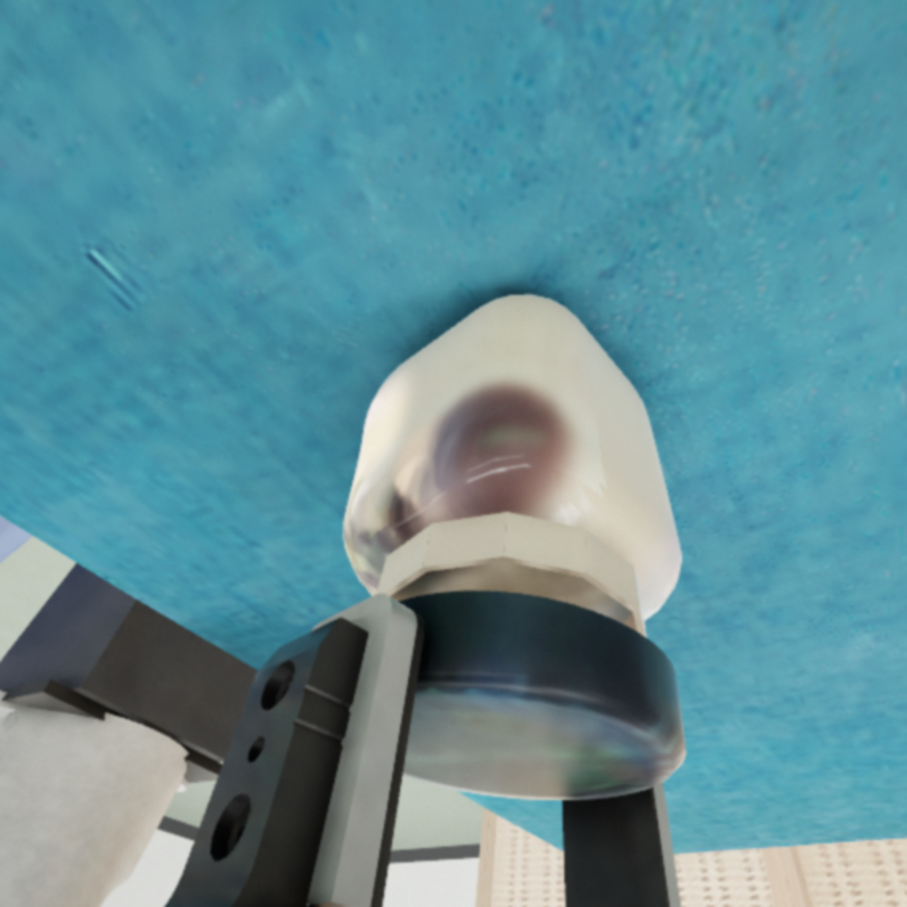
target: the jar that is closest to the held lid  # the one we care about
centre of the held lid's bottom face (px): (502,680)
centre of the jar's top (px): (507,644)
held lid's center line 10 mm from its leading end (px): (496,731)
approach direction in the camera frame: [0.06, -0.71, 0.71]
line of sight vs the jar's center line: 60 degrees

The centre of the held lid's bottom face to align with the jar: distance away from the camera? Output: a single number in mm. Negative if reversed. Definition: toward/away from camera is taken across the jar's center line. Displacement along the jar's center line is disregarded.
5.2

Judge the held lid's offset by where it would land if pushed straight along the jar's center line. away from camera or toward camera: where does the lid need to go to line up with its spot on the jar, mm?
away from camera, 5.2 mm

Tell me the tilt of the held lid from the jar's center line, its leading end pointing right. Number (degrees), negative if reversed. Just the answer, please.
3

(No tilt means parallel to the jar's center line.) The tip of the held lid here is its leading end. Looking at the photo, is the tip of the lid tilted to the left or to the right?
To the right.

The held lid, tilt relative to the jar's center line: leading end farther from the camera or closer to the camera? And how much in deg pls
closer, 4 degrees

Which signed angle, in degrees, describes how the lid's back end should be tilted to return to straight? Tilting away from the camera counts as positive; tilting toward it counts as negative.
-4°

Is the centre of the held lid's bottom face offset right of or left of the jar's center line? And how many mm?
left, 0.5 mm
